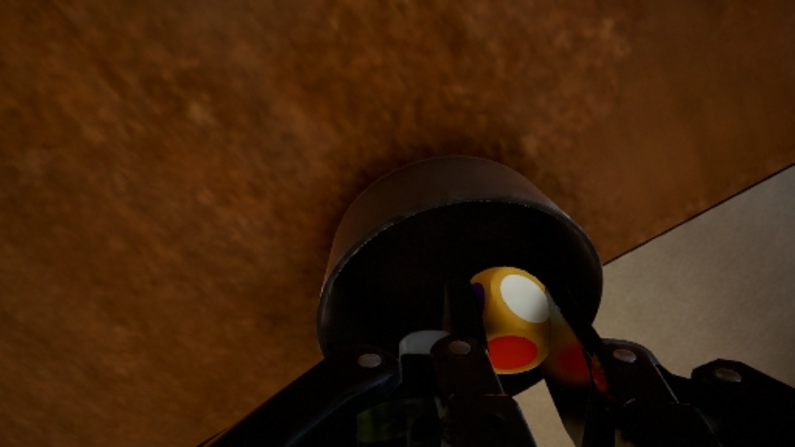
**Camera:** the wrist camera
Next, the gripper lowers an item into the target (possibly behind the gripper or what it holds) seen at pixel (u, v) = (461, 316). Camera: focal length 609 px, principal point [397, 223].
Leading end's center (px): [501, 289]
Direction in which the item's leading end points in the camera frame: [0.03, -0.69, 0.73]
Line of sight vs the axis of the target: 41°
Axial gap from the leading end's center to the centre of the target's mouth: 2.4 mm
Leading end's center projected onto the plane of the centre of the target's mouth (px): [499, 284]
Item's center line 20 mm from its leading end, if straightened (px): [520, 337]

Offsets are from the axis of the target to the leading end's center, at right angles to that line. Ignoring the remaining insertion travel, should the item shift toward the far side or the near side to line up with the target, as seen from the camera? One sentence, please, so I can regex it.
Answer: It should shift toward the far side.

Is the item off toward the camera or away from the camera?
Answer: toward the camera

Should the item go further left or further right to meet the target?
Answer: left

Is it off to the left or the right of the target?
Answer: right

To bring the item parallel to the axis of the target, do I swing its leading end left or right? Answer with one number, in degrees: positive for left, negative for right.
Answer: +10

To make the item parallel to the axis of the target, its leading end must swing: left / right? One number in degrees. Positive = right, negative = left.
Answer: -10

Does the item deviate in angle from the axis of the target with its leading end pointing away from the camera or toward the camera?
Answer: Toward

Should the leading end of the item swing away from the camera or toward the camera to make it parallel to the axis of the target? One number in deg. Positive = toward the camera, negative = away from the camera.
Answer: -9
